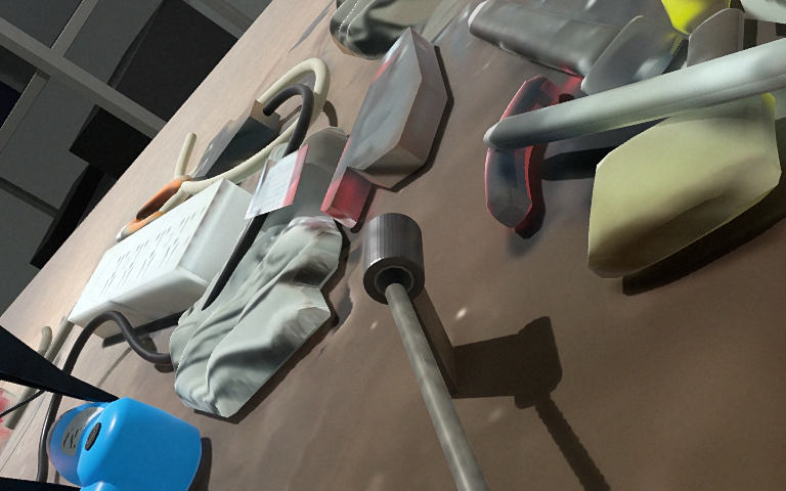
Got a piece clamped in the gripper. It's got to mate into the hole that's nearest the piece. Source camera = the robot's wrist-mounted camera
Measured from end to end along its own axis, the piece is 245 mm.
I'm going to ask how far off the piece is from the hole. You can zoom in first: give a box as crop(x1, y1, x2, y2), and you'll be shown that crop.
crop(330, 220, 510, 400)
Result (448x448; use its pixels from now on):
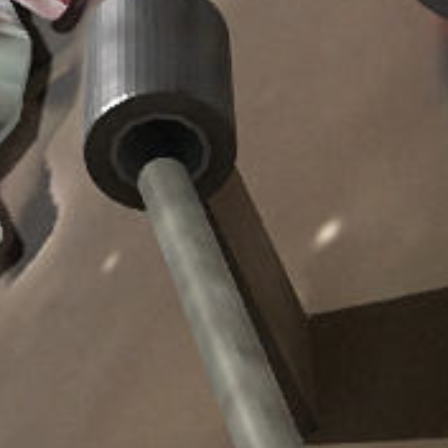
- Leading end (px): (163, 181)
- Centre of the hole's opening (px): (160, 153)
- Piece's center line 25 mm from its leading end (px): (207, 292)
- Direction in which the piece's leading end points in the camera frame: [-0.16, -0.36, 0.92]
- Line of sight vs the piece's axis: 26 deg
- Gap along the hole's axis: 4.7 mm
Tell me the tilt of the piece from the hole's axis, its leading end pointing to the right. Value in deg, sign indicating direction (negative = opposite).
-9
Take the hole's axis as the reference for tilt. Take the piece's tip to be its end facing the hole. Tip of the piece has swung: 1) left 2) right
1
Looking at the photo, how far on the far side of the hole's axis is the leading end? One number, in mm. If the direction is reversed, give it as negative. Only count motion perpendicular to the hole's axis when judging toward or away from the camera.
-0.2
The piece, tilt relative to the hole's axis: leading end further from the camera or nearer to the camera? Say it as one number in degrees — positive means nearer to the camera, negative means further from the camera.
-14
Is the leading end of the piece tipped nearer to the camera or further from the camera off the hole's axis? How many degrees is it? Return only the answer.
14 deg further
